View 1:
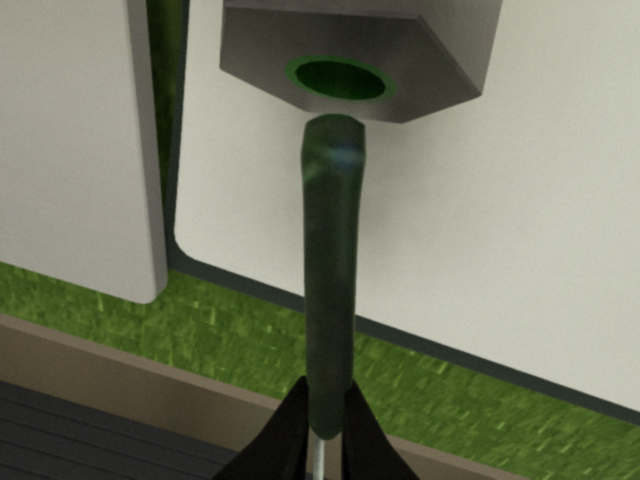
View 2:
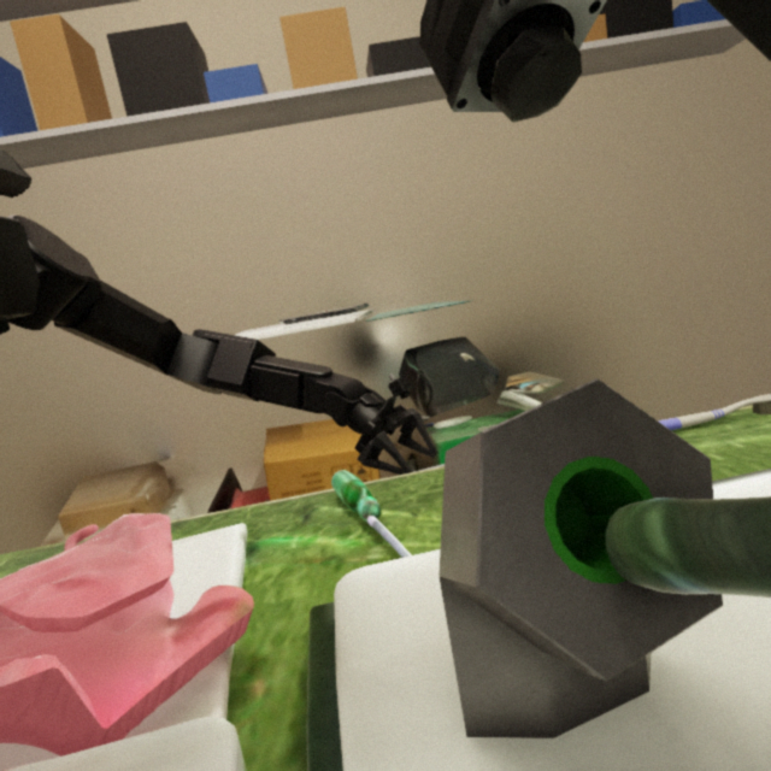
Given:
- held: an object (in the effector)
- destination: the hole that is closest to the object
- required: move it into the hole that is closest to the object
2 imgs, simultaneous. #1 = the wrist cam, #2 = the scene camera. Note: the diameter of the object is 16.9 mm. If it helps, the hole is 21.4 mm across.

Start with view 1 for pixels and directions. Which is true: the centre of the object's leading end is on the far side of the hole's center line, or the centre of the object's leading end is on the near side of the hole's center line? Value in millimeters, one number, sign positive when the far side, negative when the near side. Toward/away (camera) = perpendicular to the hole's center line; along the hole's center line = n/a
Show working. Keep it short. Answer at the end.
View 1: leading end at (334, 117), hole at (340, 82)
View 2: leading end at (630, 544), hole at (602, 518)
Let g be the gap along the axis, d the offset away from view 1's camera, and s the offset to the right in view 1
s ≈ 0.1 mm
In view 1 it looks 8.2 mm out along the axis: 0.94 g + 0.35 d = 8.2
In view 2 it looks 5.3 mm across the axis (down is positive): 0.98 d - 0.17 s = 5.3
Solving: g = 6.7 mm, d = 5.4 mm
So: 5.4

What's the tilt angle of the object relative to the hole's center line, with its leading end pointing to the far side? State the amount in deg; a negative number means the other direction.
-2

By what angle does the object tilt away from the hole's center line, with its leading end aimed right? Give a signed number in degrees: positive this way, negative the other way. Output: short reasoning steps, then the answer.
Leading end at (334, 117)
50 mm back along its center line: (329, 306)
If it were straight, that would be at (300, 305)
The difference has a component of 29.0 px right
At about 3.67 px/mm, that's 29.0 / 3.67 = 7.9 mm
Its rear end leans asin(7.9 / 50) = 9° that way, so its leading end points left
So: -9
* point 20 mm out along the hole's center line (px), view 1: (325, 166)
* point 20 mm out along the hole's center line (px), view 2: (663, 515)
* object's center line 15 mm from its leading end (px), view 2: (692, 545)
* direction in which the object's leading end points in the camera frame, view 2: [-0.32, 0.26, 0.91]
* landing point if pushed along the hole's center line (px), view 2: (611, 543)
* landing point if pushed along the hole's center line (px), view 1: (339, 90)
